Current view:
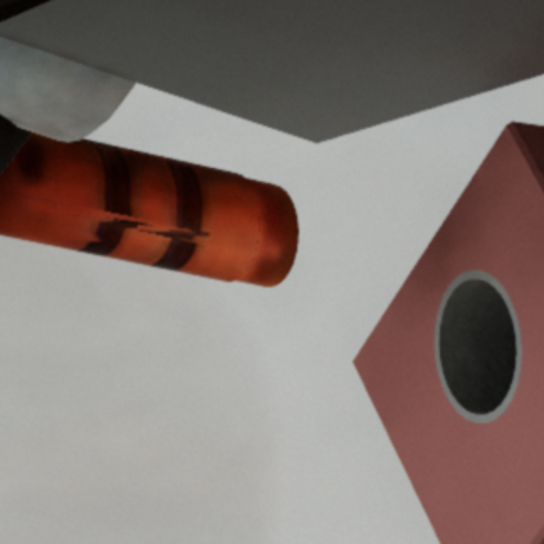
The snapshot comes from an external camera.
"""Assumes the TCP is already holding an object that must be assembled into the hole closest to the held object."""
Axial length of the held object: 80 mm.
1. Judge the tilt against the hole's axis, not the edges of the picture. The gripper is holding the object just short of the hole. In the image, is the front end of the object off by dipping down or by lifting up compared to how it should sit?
down
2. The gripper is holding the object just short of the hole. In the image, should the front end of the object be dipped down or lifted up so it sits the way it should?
up
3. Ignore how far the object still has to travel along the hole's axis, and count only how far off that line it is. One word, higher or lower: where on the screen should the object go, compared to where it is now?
lower
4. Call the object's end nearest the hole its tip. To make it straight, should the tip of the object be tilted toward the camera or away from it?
The tip should be tilted 4.8° away from the camera.
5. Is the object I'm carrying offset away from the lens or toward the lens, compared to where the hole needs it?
It's offset away from the lens.
